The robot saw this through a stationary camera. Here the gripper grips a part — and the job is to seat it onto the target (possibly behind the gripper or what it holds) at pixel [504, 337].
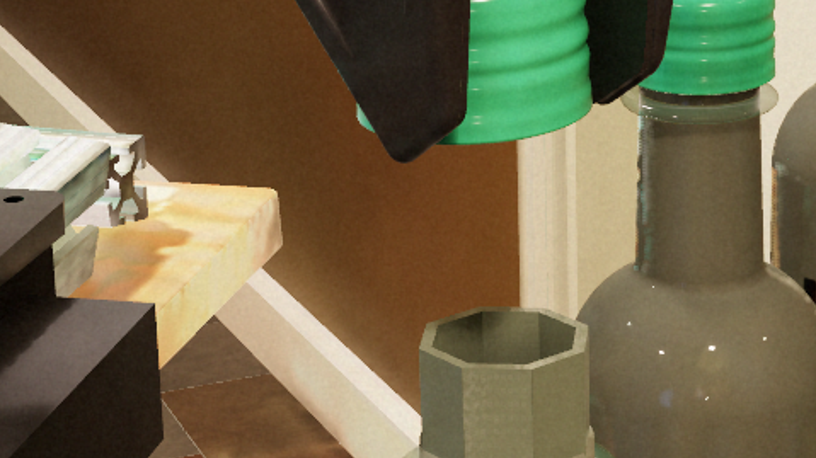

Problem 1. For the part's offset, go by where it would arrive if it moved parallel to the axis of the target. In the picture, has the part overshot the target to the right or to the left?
It has overshot to the left.
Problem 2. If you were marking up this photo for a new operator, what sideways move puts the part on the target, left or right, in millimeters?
Right, 2.7 mm
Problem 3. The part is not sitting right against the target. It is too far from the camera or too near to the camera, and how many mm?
Too near to the camera, by 8.1 mm.
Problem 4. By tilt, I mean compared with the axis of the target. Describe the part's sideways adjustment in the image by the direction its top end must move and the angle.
Right, 2°
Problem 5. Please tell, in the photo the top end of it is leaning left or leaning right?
left
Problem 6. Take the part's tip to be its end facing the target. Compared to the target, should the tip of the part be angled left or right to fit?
Left.
